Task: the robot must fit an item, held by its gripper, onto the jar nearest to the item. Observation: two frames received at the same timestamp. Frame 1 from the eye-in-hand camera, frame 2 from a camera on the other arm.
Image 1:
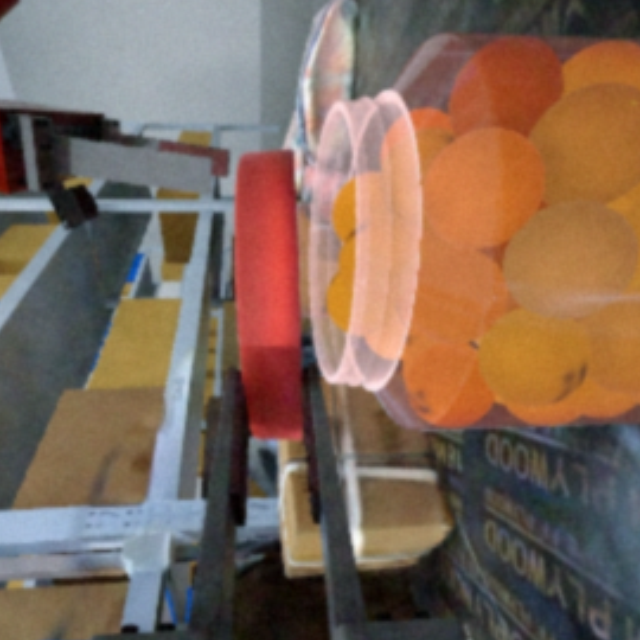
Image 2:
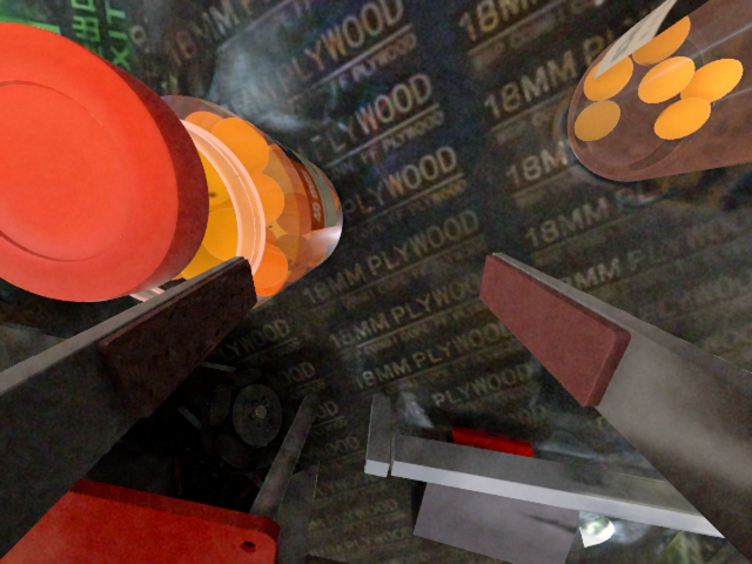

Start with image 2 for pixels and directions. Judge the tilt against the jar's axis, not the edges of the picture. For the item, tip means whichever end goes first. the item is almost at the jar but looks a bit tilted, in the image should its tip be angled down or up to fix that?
its tip should be angled up.

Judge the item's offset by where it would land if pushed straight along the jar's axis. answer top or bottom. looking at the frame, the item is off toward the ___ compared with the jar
top

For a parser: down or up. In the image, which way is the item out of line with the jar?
up

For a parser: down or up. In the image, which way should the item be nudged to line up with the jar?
down

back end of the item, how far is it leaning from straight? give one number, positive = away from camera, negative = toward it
-4°

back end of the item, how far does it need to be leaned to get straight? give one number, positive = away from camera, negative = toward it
+4°

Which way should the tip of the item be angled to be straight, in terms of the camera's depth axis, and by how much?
Toward the camera, 4°

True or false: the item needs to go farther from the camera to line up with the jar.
False

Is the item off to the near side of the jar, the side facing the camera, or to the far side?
far
